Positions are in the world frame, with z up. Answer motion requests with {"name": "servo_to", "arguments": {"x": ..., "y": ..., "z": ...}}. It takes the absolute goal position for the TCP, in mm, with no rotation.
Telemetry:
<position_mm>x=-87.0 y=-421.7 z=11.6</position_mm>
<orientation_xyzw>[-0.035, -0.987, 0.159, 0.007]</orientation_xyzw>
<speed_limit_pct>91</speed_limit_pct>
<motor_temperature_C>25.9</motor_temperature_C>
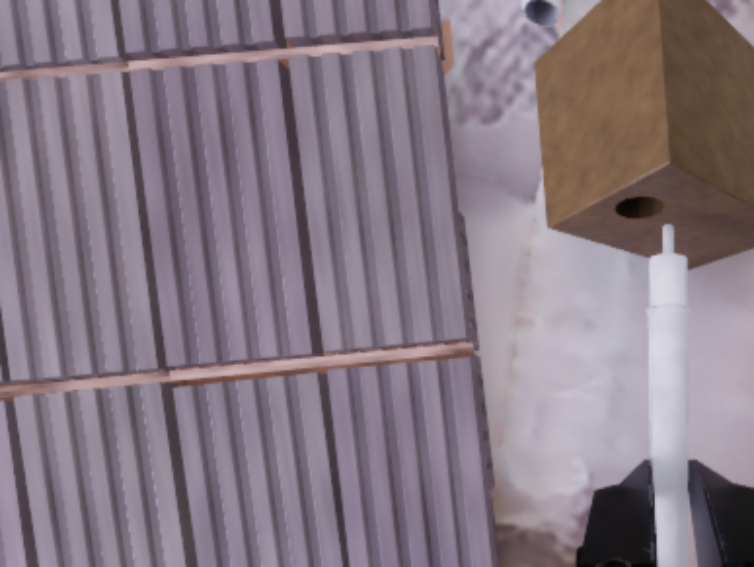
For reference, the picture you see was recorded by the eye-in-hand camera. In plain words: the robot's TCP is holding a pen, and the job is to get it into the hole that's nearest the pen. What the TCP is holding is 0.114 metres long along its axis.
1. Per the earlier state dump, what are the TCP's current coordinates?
x=-87.0 y=-421.7 z=11.6
